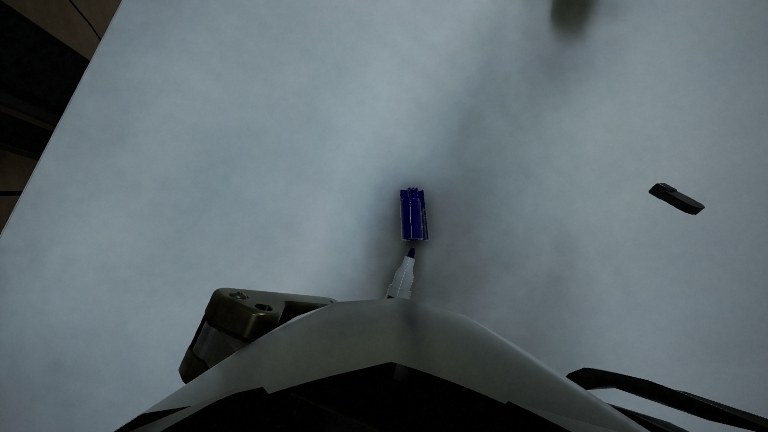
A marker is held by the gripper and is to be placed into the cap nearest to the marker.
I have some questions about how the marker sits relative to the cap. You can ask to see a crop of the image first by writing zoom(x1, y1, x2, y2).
zoom(370, 190, 470, 290)
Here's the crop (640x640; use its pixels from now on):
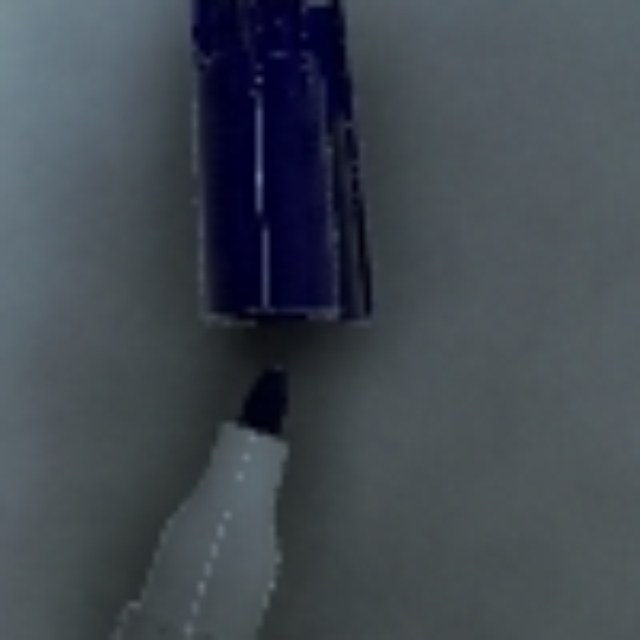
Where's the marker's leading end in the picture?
(278, 366)
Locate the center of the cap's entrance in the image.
(271, 316)
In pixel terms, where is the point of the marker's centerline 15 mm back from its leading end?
(235, 501)
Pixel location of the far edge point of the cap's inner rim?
(272, 321)
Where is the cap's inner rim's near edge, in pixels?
(271, 311)
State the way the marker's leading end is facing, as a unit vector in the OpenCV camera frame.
[0.32, -0.93, 0.18]
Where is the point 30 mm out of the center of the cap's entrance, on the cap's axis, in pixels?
(289, 590)
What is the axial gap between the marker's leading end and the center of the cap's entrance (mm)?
6.1
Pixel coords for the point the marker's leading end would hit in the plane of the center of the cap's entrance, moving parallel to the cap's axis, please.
(274, 309)
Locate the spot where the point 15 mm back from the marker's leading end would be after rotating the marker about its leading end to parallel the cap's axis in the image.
(287, 509)
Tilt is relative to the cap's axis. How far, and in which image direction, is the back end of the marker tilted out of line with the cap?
21° to the left
